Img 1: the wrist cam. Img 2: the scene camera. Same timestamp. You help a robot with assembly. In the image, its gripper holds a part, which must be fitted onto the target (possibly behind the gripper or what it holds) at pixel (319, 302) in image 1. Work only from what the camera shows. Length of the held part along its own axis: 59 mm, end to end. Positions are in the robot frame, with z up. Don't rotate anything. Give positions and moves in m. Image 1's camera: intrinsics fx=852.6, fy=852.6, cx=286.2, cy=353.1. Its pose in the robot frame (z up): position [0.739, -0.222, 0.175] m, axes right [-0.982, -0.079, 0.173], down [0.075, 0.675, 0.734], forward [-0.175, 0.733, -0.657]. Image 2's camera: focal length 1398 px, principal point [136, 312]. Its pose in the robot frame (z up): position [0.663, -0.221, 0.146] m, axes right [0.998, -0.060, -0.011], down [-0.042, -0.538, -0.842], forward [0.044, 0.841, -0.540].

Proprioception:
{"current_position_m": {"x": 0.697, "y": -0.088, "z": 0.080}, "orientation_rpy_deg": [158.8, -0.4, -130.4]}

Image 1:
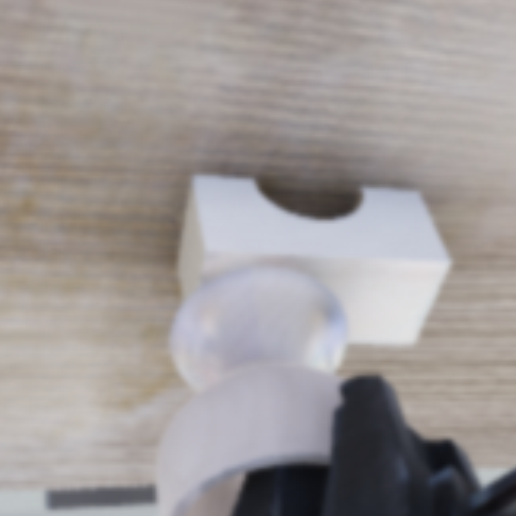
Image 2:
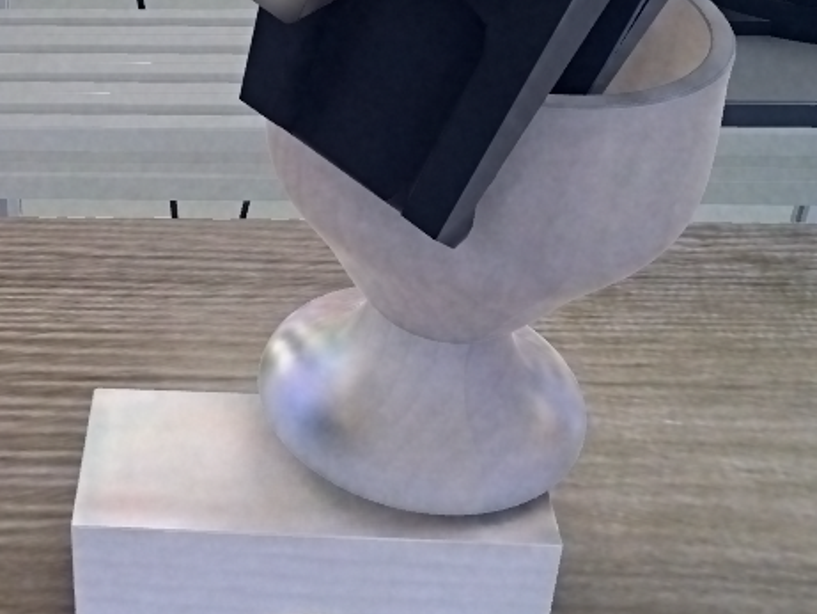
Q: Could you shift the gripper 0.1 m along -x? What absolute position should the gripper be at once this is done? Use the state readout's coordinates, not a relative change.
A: {"x": 0.597, "y": -0.088, "z": 0.080}
